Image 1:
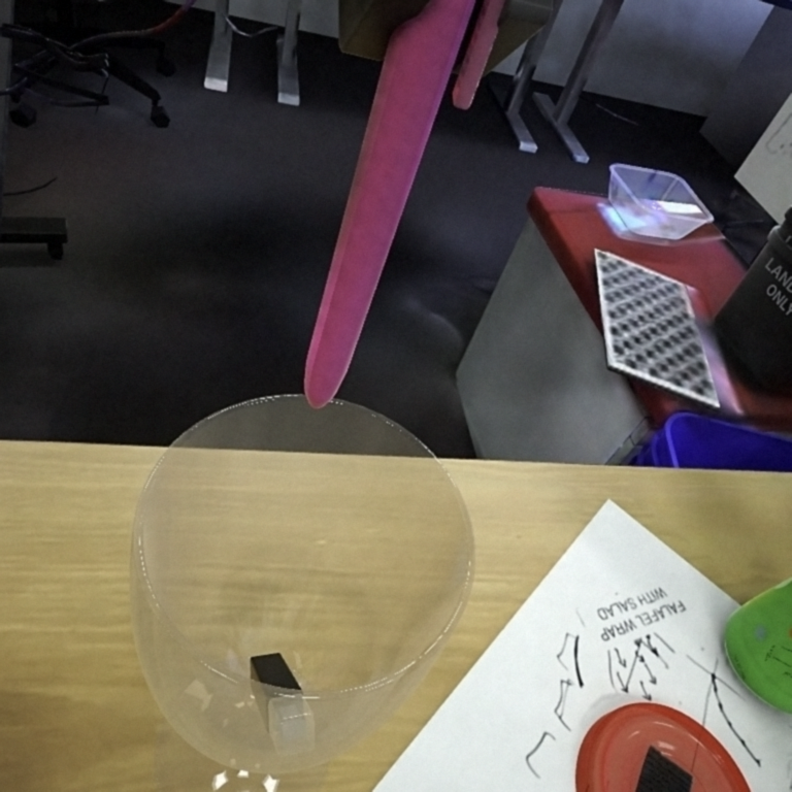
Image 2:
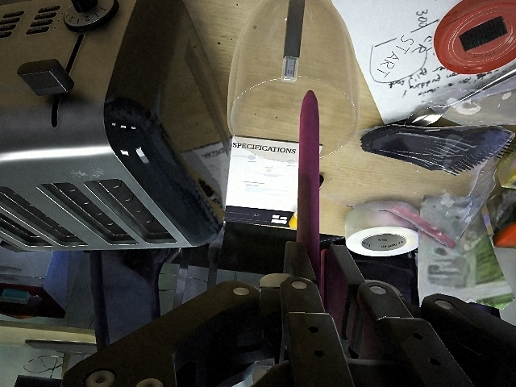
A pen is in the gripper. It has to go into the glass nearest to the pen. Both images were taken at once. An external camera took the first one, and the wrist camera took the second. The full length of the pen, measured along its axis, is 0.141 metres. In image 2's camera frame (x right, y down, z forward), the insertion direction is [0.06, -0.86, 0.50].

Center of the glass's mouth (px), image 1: [316, 520]
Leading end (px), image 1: [315, 405]
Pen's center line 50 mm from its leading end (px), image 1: [359, 262]
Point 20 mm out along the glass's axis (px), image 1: [331, 470]
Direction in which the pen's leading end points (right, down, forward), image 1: [-0.27, 0.59, 0.76]
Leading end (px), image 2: [310, 90]
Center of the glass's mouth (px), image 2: [292, 125]
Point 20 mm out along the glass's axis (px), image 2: [291, 152]
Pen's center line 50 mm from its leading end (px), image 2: [309, 174]
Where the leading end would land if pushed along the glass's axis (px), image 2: [310, 87]
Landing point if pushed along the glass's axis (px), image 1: [314, 412]
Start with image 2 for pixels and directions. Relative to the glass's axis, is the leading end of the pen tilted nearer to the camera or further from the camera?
Nearer
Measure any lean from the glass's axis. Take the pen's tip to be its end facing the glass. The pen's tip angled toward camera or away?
toward
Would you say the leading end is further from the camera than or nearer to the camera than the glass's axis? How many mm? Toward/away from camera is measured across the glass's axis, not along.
Nearer, 30.9 mm
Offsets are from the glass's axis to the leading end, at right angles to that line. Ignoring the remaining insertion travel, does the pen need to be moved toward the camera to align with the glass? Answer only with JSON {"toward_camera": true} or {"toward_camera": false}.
{"toward_camera": false}
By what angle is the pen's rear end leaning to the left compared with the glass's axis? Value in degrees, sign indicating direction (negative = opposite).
0.9
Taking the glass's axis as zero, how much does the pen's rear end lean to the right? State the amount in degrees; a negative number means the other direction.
-0.9
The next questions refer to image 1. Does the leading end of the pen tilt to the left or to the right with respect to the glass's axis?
Left
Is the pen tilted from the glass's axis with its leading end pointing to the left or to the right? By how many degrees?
Left, 1.8°
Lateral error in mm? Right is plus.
-7.6 mm
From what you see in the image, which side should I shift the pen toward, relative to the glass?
The right
